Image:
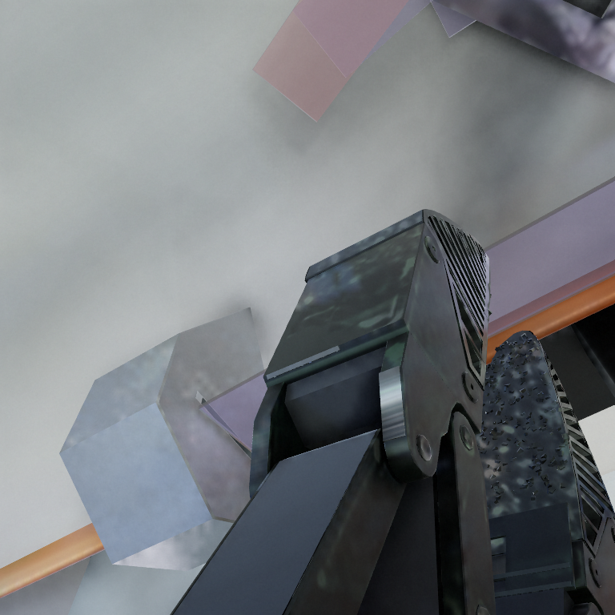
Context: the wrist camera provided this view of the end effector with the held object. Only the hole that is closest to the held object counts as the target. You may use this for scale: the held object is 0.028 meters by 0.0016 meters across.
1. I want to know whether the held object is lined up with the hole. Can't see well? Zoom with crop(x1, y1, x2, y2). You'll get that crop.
crop(140, 370, 280, 510)
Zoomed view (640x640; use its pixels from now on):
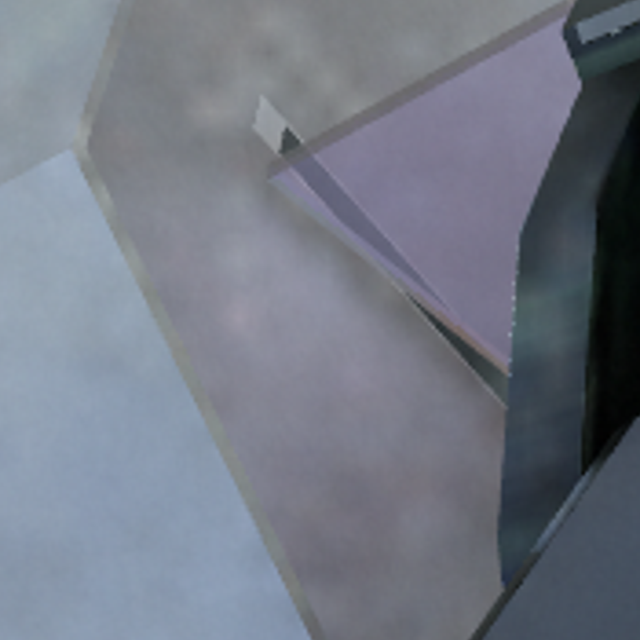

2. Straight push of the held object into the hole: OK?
No. Tilt the held object's rear end 3 degrees away from the camera, pivoting on its leading end. Turn it 9 degrees clockwise, as seen from its rear end. Shift the held object 4.3 mm away from the camera. Then slide it straight in.
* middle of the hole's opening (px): (407, 278)
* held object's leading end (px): (401, 280)
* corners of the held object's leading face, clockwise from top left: (268, 162), (525, 372), (525, 390), (266, 180)
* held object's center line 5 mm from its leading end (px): (458, 250)
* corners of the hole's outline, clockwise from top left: (285, 124), (526, 395), (523, 425), (278, 152)
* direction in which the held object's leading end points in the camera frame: [-0.82, 0.47, 0.32]
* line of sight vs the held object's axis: 60 degrees
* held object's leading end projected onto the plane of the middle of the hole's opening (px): (380, 290)
